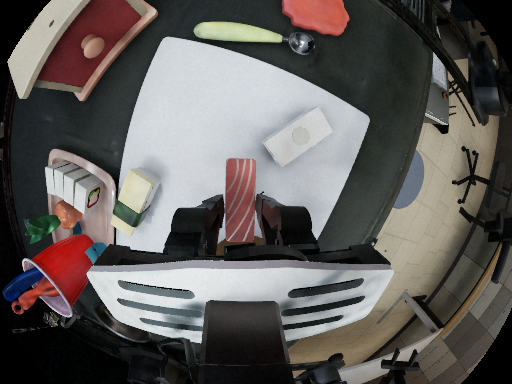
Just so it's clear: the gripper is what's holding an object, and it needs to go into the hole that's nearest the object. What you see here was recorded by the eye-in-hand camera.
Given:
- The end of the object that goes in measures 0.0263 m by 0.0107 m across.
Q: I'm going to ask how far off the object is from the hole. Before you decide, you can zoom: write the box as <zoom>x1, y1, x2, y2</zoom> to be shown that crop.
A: <zoom>150, 160, 290, 300</zoom>
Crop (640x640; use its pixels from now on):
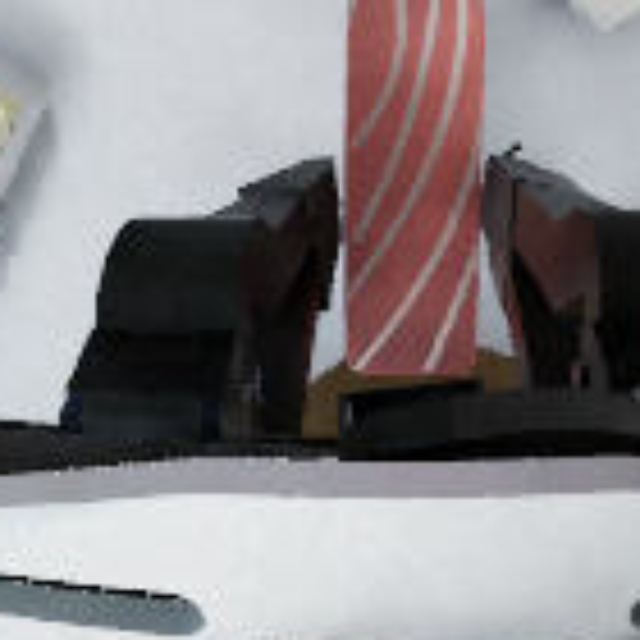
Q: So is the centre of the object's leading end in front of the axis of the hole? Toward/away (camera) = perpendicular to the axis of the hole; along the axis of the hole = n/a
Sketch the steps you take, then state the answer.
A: Leading end at (410, 365), hole at (411, 403)
Gap along the axis ≈ 13.0 mm
Pushed straight in, it lands at (418, 415)
Its miss has a component of 13.0 px toward the viewer
Scale that way ≈ 2.63 px/mm
Offset = 13.0 / 2.63 = 4.9 mm
So: yes
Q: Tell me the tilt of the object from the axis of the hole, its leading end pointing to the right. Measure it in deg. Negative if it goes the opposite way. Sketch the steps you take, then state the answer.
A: Leading end at (410, 365)
50 mm back along its center line: (412, 122)
If it were straight, that would be at (375, 134)
The difference has a component of 39.8 px to the right
At about 5.26 px/mm, that's 39.8 / 5.26 = 7.6 mm
Its tail end leans asin(7.6 / 50) = 9° that way, so its leading end points to the left
So: -9
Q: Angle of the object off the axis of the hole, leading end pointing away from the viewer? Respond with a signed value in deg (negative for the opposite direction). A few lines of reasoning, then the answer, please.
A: If it were straight, the object would be seen about 58° from end-on
It's seen about 70° from end-on
Its tail end leans 70 - 58 = 12° away from the viewer, so its leading end points toward the viewer
So: -12
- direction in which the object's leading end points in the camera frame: [-0.03, 0.99, 0.10]
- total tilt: 14 degrees
